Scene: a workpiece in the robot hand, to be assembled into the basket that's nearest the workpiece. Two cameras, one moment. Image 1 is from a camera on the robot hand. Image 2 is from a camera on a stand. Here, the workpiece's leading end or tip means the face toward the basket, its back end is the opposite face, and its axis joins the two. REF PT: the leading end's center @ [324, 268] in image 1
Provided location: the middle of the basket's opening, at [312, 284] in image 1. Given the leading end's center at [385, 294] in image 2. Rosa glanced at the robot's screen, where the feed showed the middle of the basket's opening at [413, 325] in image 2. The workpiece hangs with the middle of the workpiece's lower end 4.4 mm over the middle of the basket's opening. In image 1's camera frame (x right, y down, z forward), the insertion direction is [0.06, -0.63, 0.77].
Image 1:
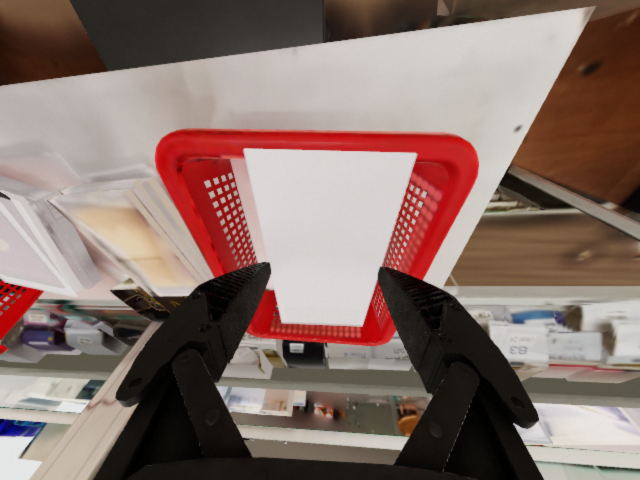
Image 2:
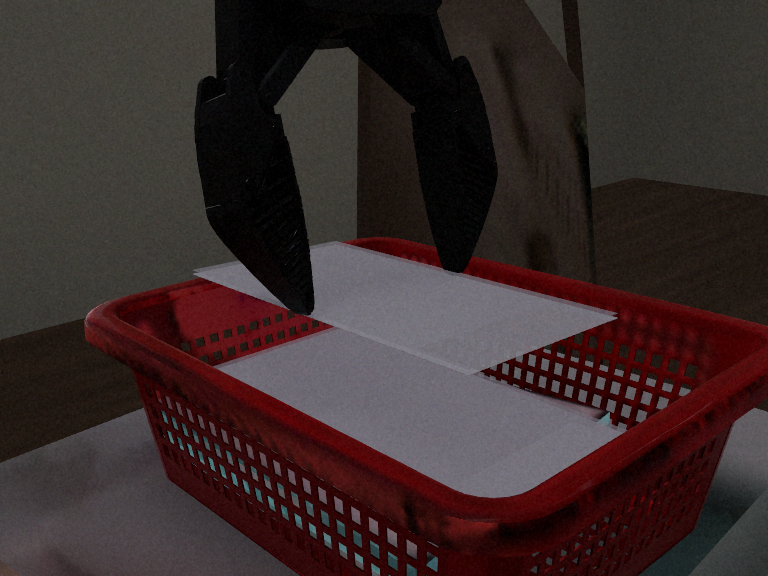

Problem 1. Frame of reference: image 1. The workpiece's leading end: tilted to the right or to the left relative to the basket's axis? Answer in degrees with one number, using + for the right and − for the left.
-1
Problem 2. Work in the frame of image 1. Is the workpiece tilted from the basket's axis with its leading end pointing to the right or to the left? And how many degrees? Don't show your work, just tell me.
Left, 1°
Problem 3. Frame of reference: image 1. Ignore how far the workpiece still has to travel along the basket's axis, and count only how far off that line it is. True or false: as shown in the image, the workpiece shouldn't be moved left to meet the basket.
False
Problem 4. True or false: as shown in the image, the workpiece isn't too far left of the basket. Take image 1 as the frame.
True
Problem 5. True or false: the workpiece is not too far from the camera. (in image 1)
True
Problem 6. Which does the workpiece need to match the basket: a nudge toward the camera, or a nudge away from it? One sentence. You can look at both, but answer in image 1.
It needs a nudge away from the camera.
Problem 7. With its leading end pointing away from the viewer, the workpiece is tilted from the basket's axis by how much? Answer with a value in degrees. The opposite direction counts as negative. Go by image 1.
1
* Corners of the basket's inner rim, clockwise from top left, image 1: [162, 155], [463, 161], [378, 341], [252, 333]
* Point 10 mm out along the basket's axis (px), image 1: [311, 293]
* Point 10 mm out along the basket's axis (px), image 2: [414, 301]
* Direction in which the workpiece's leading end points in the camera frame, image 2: [0.00, 0.96, 0.28]
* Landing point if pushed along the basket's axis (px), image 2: [386, 303]
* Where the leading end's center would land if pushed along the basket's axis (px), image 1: [324, 264]
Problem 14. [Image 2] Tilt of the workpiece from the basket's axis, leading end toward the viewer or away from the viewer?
Toward
